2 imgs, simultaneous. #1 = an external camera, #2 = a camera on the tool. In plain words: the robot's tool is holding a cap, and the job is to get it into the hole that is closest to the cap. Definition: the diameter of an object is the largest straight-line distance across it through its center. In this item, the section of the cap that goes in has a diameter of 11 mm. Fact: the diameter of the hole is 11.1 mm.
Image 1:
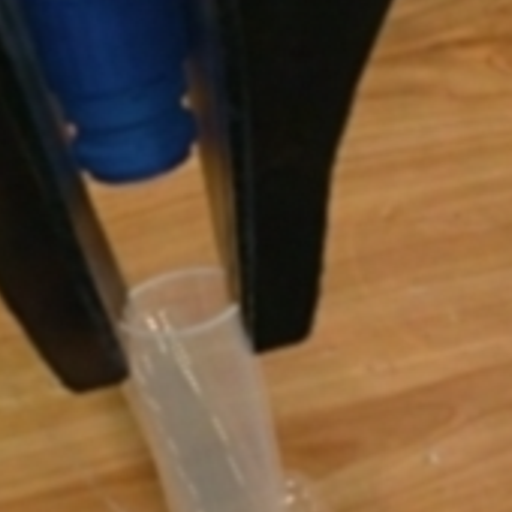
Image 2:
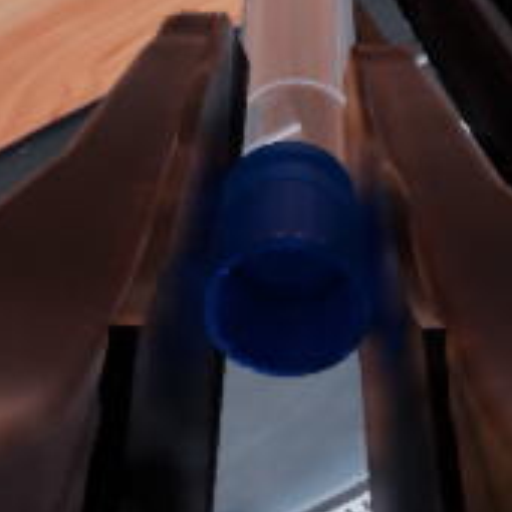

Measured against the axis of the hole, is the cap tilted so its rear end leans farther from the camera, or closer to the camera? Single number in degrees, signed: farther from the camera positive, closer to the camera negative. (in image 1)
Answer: 0

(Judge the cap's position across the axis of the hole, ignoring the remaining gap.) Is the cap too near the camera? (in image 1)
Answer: No

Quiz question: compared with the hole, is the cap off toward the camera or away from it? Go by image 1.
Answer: Away from it
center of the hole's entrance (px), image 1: (180, 300)
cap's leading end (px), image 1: (140, 162)
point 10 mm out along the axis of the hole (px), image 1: (155, 198)
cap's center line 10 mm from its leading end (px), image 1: (112, 48)
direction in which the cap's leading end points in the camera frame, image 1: [0.20, 0.78, 0.59]
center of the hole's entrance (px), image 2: (296, 136)
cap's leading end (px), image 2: (288, 186)
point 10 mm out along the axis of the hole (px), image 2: (295, 197)
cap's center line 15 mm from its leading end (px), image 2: (286, 296)
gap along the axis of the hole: 12.4 mm
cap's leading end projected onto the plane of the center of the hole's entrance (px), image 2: (290, 111)
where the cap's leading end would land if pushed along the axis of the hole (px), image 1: (171, 289)
